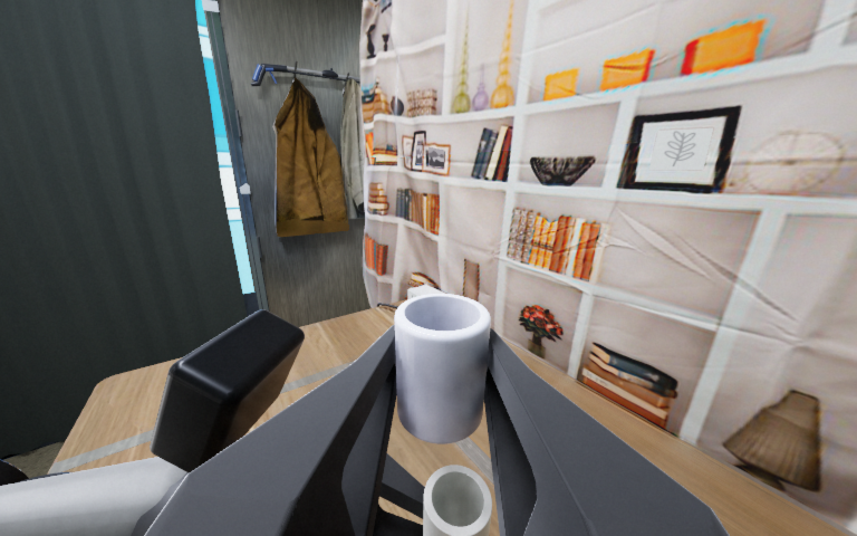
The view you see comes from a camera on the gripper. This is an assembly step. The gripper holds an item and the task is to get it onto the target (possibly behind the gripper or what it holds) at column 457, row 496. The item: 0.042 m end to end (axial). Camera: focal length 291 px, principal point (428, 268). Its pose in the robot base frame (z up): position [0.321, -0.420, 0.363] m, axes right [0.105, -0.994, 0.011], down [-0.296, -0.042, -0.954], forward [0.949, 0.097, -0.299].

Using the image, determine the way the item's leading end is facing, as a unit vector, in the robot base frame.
[0.01, 0.00, -1.00]
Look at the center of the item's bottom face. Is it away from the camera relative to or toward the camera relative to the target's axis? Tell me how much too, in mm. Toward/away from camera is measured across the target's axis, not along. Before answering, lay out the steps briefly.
Leading end at (439, 408), target at (457, 496)
Gap along the axis ≈ 29.4 mm
Pushed straight on, it lands at (438, 464)
Its miss has a component of 29.8 px away from the camera
Scale that way ≈ 2.46 px/mm
Offset = 29.8 / 2.46 = 12.1 mm
=> Away, 12.1 mm
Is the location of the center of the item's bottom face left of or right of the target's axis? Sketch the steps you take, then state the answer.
Leading end at (439, 408), target at (457, 496)
Gap along the axis ≈ 29.4 mm
Pushed straight on, it lands at (438, 464)
Its miss has a component of 20.7 px left
Scale that way ≈ 2.5 px/mm
Offset = 20.7 / 2.5 = 8.3 mm
=> Left
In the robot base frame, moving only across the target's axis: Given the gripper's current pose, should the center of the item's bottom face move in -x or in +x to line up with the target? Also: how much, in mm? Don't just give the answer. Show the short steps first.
Move right ≈ 8.3 mm, along [0.00, -1.00, 0.00]
Move away from the camera ≈ -12.1 mm, along [1.00, 0.00, 0.00]
x: 8.3 × 0.0 + -12.1 × 1.0 = -12.1 mm
=> -x, 12.1 mm
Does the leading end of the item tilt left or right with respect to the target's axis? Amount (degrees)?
0°
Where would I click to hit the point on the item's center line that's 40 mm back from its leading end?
(442, 316)
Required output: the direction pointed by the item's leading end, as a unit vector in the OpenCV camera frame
[-0.01, 0.95, 0.31]
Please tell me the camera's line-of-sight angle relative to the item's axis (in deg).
46°
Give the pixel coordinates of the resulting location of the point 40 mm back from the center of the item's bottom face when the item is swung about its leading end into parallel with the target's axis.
(442, 316)
